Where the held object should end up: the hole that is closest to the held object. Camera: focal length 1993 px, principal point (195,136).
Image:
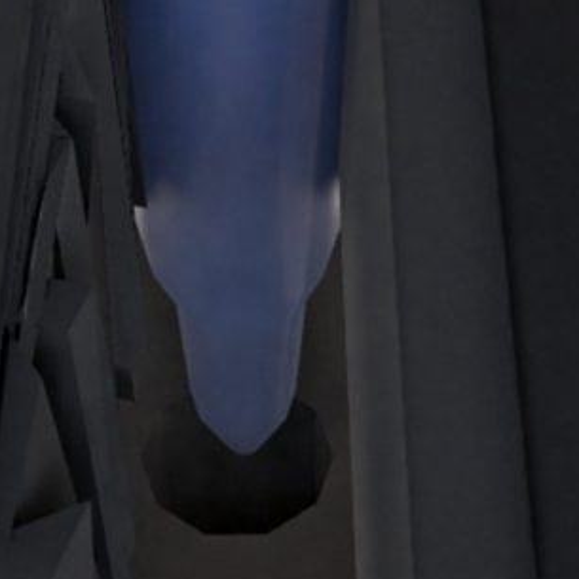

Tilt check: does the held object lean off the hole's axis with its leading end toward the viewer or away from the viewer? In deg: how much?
13° away
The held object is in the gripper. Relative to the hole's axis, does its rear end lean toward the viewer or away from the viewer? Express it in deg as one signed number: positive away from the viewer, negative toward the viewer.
-13
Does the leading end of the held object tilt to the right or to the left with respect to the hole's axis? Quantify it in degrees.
0°
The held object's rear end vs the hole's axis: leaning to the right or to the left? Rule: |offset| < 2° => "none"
none
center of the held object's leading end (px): (244,439)
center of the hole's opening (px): (236,455)
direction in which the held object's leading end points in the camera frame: [0.03, 0.52, 0.86]
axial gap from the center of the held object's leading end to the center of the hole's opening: 1.9 mm
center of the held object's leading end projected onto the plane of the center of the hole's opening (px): (244,458)
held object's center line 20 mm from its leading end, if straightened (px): (235,220)
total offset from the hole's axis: 0.5 mm
